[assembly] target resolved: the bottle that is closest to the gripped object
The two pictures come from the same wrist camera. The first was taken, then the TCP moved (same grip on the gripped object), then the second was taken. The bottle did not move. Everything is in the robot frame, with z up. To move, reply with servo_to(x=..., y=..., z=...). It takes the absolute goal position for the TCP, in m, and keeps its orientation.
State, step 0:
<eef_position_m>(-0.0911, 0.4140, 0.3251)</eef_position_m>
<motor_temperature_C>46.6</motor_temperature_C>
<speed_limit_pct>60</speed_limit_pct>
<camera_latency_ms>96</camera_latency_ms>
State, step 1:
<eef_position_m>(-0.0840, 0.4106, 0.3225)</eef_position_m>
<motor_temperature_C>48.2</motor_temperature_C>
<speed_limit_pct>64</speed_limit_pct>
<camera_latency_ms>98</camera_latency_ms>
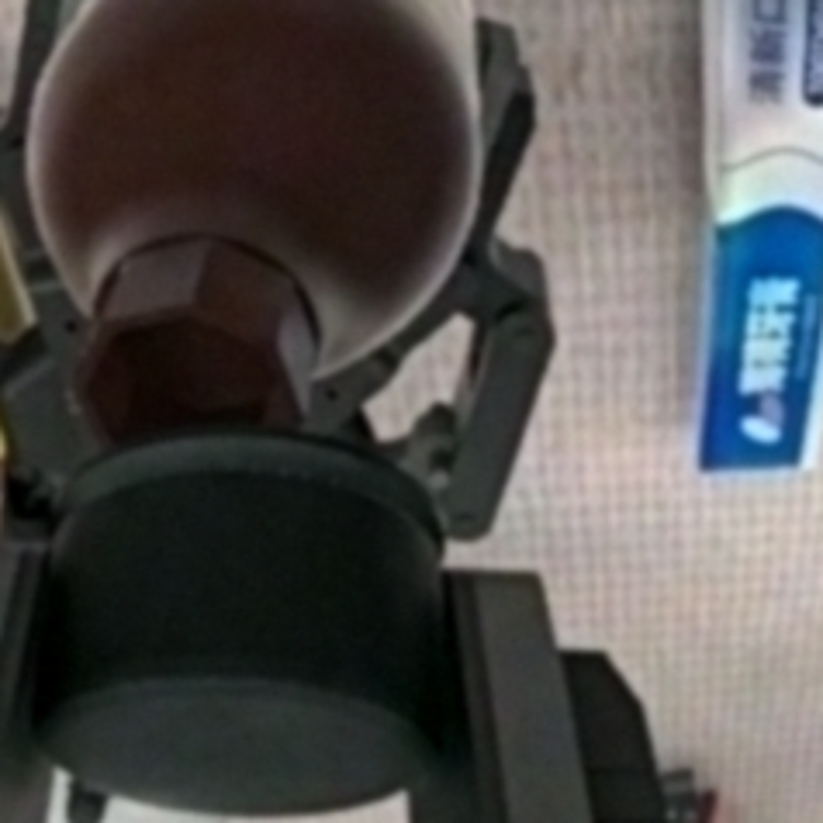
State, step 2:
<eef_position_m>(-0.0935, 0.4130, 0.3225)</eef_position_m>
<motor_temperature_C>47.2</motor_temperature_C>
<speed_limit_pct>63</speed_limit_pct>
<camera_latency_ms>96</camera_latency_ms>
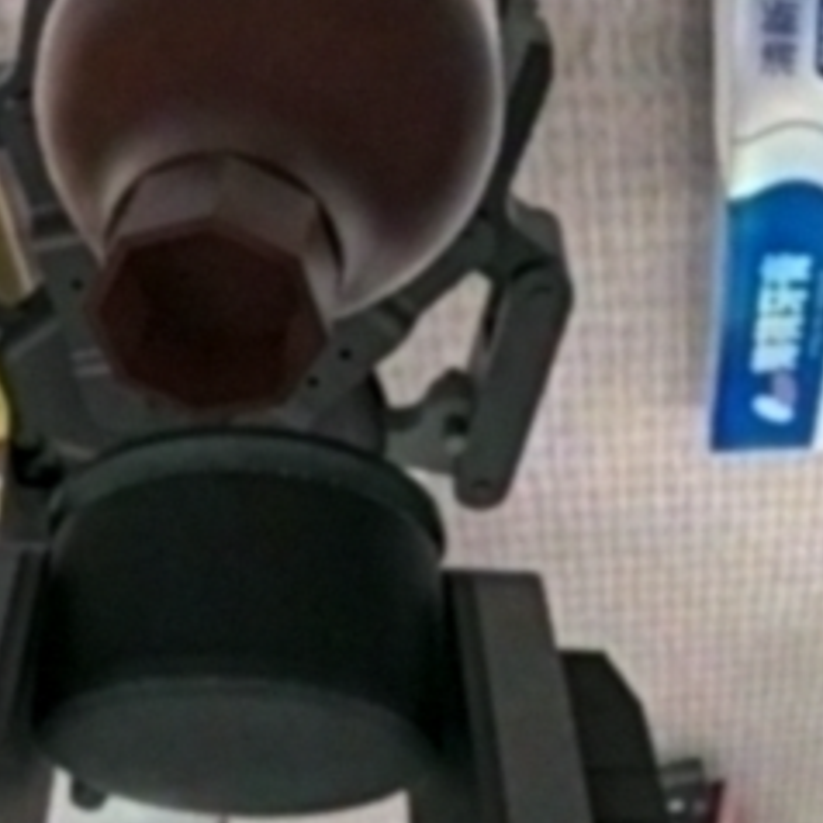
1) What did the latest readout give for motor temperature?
47.2 C
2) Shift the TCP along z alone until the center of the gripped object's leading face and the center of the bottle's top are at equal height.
servo_to(x=-0.0935, y=0.4130, z=0.2927)
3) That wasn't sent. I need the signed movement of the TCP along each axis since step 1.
(-0.0095, 0.0024, 0.0000)
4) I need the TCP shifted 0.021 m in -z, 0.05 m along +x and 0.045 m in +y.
servo_to(x=-0.0435, y=0.4580, z=0.3015)
